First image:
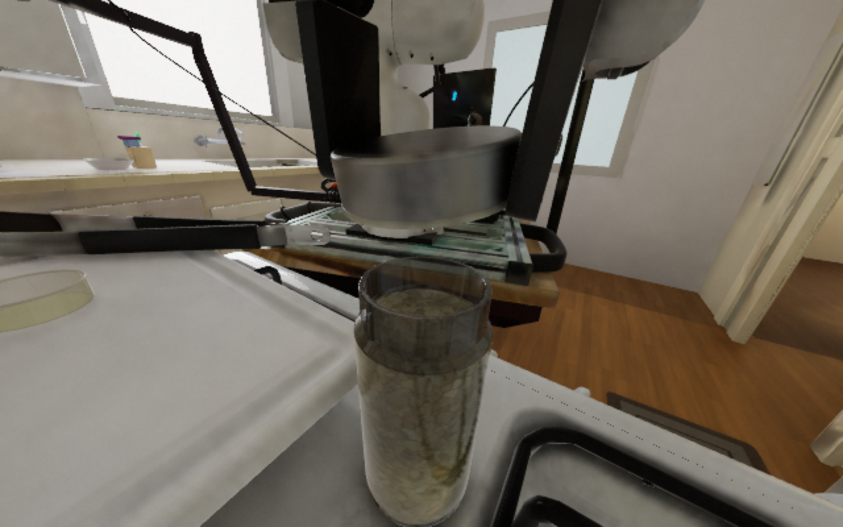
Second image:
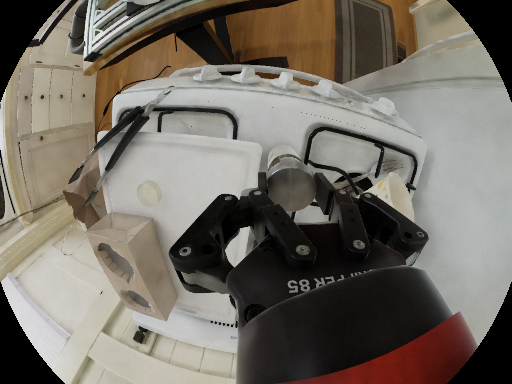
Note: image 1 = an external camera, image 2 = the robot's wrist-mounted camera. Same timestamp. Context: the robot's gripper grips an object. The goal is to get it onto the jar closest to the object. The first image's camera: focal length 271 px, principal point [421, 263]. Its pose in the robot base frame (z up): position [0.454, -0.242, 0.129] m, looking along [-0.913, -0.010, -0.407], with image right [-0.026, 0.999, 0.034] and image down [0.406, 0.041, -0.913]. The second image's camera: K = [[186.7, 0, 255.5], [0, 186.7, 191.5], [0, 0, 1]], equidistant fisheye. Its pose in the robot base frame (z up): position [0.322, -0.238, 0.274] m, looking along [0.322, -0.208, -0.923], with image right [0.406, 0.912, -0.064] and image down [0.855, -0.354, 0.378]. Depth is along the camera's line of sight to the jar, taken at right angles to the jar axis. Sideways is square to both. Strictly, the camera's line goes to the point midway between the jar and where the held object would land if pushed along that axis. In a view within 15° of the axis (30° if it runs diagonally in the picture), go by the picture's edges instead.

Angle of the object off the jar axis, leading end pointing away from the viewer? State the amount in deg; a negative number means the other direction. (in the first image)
7
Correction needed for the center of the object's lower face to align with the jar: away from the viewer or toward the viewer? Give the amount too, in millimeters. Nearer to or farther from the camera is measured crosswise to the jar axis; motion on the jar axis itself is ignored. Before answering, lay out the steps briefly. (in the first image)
The first image: leading end at [429, 194], jar at [425, 280]
The second image: leading end at [290, 183], jar at [288, 177]
Let g be the gap along the axis, d the offset away from the first image's camera, and s the offset to the right in the first image
s ≈ -0.1 mm
In the first image it looks 22.8 mm out along the axis: 0.89 g + 0.46 d = 22.8
In the second image it looks 5.6 mm out along the axis: 0.32 g - 0.95 d - 0.05 s = 5.6
Solving: g = 24.4 mm, d = 2.3 mm
Answer: 2.3 mm toward
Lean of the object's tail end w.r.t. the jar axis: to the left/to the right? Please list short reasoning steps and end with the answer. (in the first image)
Leading end at [429, 194]
10 mm back along its center line: [425, 154]
If it were straight, that would be at [430, 154]
The difference has a component of 5.4 px to the left
At about 4.03 px/mm, that's 5.4 / 4.03 = 1.3 mm
Its tail end leans asin(1.3 / 10) = 7° that way, so its leading end points to the right
Answer: left
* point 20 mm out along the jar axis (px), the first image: [428, 213]
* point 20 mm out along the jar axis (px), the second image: [290, 183]
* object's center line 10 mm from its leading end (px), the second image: [290, 189]
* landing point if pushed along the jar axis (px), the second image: [287, 175]
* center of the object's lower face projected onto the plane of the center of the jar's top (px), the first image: [425, 277]
